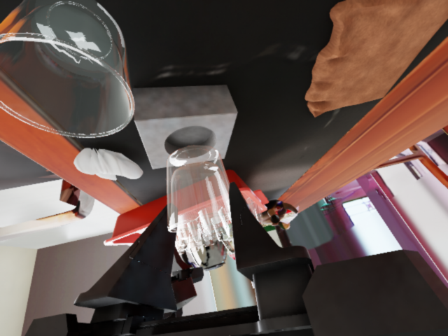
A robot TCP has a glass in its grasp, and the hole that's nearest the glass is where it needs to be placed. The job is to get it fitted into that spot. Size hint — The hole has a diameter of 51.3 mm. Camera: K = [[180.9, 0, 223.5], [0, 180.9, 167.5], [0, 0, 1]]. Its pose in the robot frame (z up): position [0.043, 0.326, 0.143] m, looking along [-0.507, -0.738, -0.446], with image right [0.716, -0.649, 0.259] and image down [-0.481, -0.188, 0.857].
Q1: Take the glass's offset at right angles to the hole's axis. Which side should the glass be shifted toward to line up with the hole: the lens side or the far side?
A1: the far side

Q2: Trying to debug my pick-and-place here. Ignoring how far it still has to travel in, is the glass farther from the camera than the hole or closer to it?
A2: Closer

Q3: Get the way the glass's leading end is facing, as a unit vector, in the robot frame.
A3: [0.08, 0.04, -1.00]

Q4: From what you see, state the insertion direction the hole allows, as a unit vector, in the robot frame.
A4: [0.00, 0.00, -1.00]

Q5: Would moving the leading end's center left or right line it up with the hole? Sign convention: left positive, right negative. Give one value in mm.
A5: -1.0

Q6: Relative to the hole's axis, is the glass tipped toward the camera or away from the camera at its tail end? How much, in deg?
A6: Away, 5.2°

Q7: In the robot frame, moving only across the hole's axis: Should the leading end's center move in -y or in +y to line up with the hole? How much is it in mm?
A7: -y, 6.8 mm
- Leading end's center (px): [193, 157]
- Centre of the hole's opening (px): [191, 144]
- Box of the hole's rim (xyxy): [164, 125, 216, 158]
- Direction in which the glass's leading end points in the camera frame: [-0.23, -0.90, 0.37]
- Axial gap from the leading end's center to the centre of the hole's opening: 20.6 mm
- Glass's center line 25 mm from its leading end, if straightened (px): [198, 182]
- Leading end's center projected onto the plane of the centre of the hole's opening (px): [189, 138]
